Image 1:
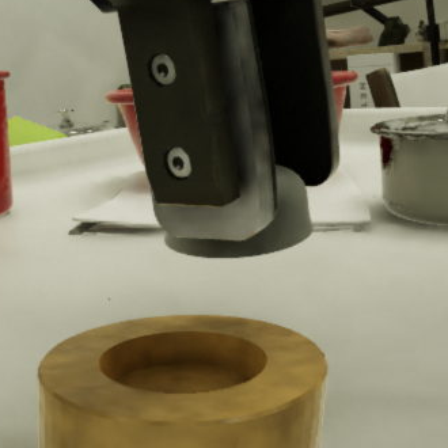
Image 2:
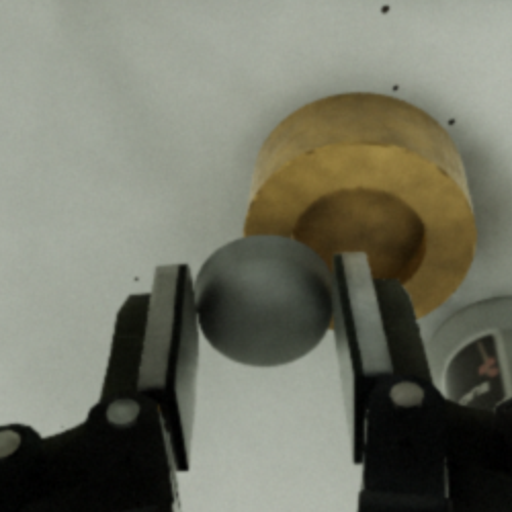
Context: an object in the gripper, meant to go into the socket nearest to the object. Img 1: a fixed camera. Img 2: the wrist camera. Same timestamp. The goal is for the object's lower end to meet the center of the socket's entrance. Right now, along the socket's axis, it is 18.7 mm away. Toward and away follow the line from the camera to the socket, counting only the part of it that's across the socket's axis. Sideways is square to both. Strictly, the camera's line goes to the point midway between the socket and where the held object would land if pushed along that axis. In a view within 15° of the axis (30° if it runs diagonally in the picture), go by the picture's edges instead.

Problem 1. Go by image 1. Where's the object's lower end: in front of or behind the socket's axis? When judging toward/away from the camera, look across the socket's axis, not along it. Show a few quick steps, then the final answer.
Image 1: leading end at [238, 231], socket at [183, 359]
Image 2: leading end at [264, 292], socket at [358, 245]
Let g be the gap along the axis, d the offset away from image 1's camera, and s the offset to the right in image 1
s ≈ 10.5 mm
In image 1 it looks 23.5 mm out along the axis: 0.94 g + 0.35 d - 0.01 s = 23.5
In image 2 it looks -20.2 mm across the axis (right is positive): -0.88 d - 0.47 s = -20.2
Solving: g = 18.7 mm, d = 17.3 mm
Answer: Behind
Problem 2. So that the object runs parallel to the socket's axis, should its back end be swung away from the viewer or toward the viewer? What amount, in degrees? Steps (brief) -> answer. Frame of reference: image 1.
If it were straight, the object would be seen about 78° from end-on
It's seen about 73° from end-on
Its back end leans 78 - 73 = 5° toward the viewer, so its leading end points away from the viewer
Answer: Away, 5°
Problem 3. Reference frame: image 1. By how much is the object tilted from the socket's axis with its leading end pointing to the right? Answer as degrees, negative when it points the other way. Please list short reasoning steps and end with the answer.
Leading end at [238, 231]
10 mm back along its center line: [234, 180]
If it were straight, that would be at [236, 178]
The difference has a component of 2.4 px to the left
At about 5.08 px/mm, that's 2.4 / 5.08 = 0.5 mm
Its back end leans asin(0.5 / 10) = 3° that way, so its leading end points to the right
Answer: 3
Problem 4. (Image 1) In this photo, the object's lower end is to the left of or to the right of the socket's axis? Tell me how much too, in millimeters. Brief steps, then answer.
Leading end at [238, 231], socket at [183, 359]
Gap along the axis ≈ 18.7 mm
Pushed straight in, it lands at [238, 327]
Its miss has a component of 54.0 px to the right
Scale that way ≈ 5.16 px/mm
Offset = 54.0 / 5.16 = 10.5 mm
Answer: Right, 10.5 mm
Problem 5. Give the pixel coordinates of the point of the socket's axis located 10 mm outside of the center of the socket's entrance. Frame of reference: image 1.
[183, 304]
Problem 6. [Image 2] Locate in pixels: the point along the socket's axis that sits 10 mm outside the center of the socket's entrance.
[358, 271]
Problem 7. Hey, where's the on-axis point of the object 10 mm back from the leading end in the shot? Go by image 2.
[265, 322]
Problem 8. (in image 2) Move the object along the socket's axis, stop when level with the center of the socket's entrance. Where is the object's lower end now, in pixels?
[270, 242]
